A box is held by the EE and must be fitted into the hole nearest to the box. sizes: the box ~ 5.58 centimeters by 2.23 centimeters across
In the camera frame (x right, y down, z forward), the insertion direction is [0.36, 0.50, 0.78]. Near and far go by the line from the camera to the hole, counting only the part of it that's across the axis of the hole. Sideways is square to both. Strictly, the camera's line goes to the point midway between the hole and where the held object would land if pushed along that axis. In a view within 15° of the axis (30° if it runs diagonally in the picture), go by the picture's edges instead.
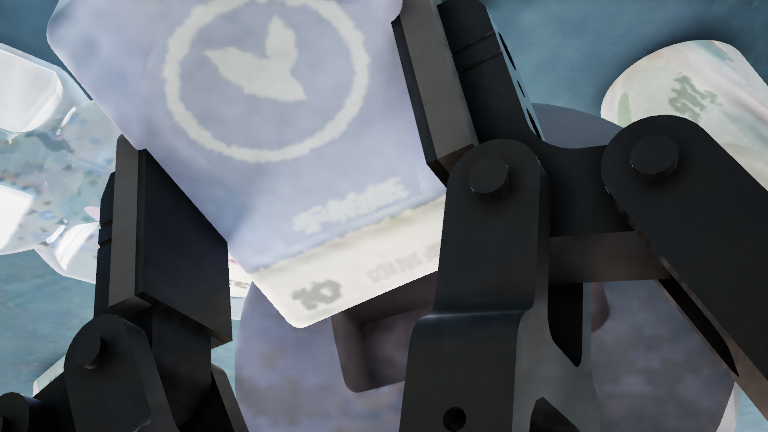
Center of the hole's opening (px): (459, 306)
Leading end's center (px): (405, 256)
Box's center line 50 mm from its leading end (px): (269, 58)
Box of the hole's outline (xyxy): [327, 219, 609, 391]
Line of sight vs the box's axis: 55°
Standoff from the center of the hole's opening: 18 mm
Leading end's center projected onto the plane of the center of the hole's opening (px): (433, 293)
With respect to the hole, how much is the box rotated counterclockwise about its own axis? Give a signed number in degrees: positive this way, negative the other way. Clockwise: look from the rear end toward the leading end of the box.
1
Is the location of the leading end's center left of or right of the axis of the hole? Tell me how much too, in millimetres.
Left, 3 mm
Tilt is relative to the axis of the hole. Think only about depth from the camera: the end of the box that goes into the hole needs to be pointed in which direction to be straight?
Away from the camera
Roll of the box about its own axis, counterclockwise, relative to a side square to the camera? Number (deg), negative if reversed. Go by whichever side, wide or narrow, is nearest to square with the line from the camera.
-21
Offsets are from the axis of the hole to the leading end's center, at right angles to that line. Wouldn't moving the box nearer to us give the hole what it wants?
Yes
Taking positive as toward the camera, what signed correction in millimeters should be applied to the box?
+7 mm
